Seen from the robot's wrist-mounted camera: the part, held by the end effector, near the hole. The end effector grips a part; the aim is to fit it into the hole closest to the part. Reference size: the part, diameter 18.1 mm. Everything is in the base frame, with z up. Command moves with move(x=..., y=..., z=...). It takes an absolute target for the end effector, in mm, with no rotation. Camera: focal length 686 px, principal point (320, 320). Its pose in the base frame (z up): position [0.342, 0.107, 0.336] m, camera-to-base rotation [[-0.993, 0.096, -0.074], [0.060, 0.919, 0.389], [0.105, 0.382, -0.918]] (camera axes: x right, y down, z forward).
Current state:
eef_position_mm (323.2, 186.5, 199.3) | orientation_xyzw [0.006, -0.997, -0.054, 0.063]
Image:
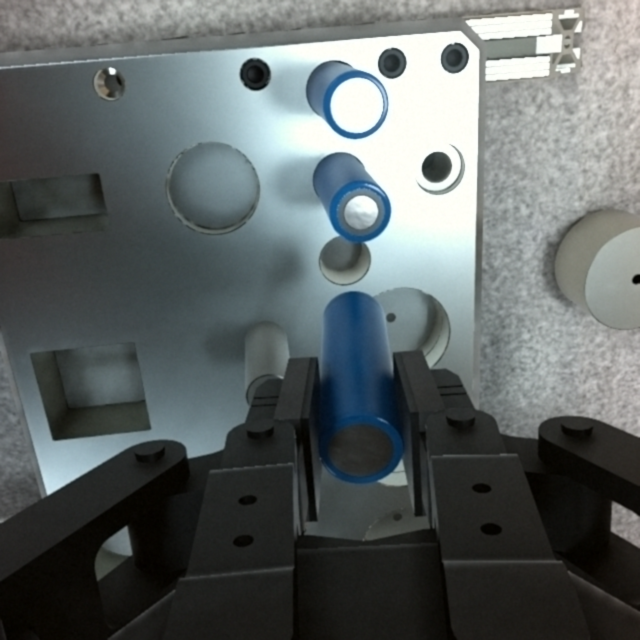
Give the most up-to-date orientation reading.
[0.006, -0.997, -0.054, 0.063]
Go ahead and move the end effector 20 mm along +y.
move(x=323.2, y=206.5, z=199.3)
